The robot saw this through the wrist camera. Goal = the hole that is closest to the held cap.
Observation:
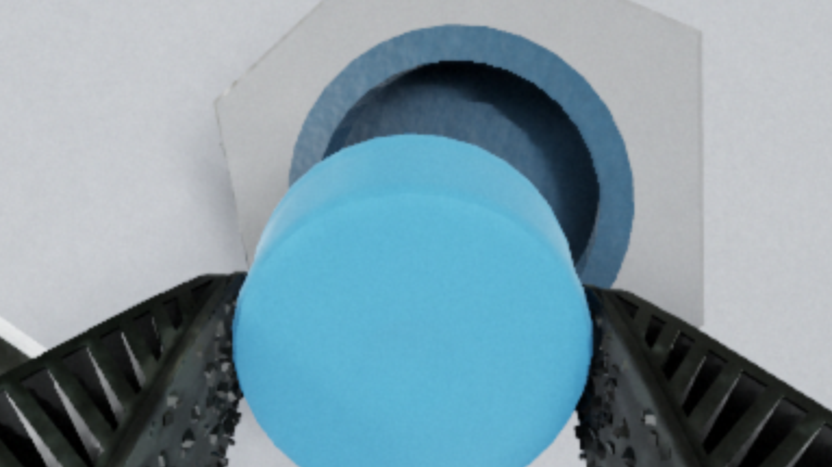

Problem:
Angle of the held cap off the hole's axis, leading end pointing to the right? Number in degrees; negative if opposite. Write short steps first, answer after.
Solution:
Leading end at (411, 292)
10 mm back along its center line: (411, 335)
If it were straight, that would be at (390, 324)
The difference has a component of 20.5 px to the right
At about 10.29 px/mm, that's 20.5 / 10.29 = 2.0 mm
Its back end leans asin(2.0 / 10) = 12° that way, so its leading end points to the left
Answer: -12
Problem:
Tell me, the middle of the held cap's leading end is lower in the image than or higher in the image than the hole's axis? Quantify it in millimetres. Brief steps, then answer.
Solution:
Leading end at (411, 292), hole at (452, 211)
Gap along the axis ≈ 26.4 mm
Pushed straight in, it lands at (451, 233)
Its miss has a component of 22.1 px toward the bottom of the picture
Scale that way ≈ 7.2 px/mm
Offset = 22.1 / 7.2 = 3.1 mm
Answer: 3.1 mm lower
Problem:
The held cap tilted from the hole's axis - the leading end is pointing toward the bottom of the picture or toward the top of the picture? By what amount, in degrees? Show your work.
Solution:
Leading end at (411, 292)
10 mm back along its center line: (411, 335)
If it were straight, that would be at (390, 324)
The difference has a component of 9.8 px toward the bottom of the picture
At about 9.81 px/mm, that's 9.8 / 9.81 = 1.0 mm
Its back end leans asin(1.0 / 10) = 6° that way, so its leading end points toward the top of the picture
Answer: 6 degrees up
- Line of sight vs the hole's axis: 15 degrees
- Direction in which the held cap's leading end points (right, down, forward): [0.03, -0.46, 0.89]
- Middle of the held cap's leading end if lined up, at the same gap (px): (411, 264)
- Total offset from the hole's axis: 3.1 mm
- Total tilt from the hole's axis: 13 degrees
